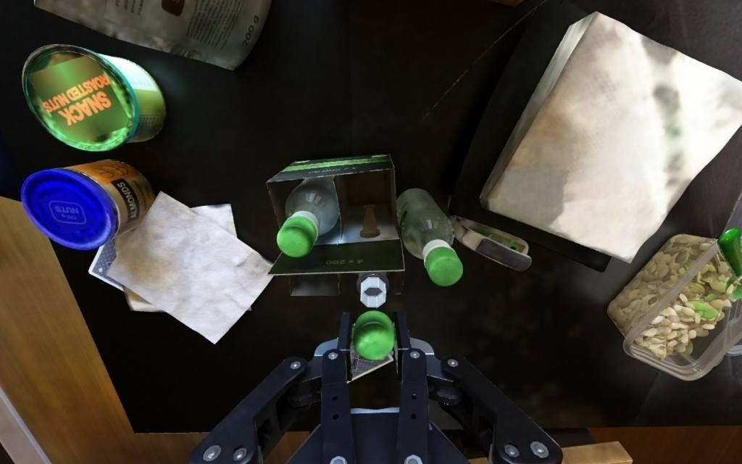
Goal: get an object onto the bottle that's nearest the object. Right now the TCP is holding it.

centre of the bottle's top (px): (373, 296)
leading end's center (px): (373, 329)
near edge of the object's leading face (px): (373, 310)
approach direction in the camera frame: [-0.01, -0.37, 0.93]
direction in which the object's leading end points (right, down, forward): [0.00, -0.11, 0.99]
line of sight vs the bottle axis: 34°
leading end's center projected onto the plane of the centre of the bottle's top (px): (372, 298)
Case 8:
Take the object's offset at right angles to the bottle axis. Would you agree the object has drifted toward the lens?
No
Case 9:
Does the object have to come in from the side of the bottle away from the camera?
Yes
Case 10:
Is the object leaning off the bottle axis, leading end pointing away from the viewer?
yes
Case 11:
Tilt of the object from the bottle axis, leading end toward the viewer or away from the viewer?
away
